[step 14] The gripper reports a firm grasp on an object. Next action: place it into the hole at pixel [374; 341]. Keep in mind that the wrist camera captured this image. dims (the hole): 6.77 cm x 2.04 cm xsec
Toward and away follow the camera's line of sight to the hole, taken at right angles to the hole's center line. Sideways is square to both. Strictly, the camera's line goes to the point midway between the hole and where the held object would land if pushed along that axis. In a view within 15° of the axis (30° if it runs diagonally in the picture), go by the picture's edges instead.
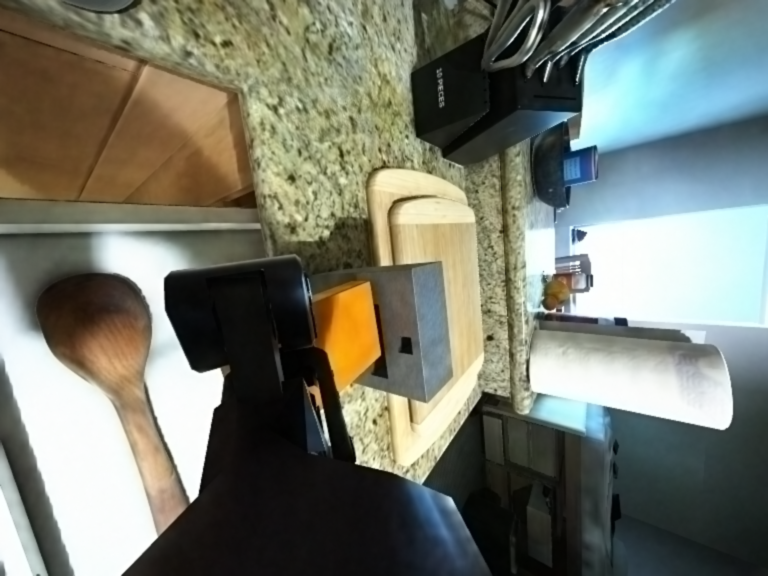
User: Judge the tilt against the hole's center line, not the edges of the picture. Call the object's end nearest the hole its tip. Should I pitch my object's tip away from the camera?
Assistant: No.
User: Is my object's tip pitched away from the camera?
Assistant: Yes.
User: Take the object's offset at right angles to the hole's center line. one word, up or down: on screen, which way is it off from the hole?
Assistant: up
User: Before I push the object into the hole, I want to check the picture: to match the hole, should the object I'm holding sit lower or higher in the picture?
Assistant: lower
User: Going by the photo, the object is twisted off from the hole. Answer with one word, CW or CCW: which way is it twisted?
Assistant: CW
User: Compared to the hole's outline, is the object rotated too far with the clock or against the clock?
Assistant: with
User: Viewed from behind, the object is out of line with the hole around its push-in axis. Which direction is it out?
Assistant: Clockwise
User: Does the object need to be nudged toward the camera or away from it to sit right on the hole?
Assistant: Away from it
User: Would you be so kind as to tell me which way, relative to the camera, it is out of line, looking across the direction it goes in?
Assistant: Toward the camera
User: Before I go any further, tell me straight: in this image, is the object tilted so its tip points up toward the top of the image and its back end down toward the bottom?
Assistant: Yes
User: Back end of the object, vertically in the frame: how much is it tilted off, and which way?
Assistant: 7°, down
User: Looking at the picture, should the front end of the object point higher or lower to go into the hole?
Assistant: lower
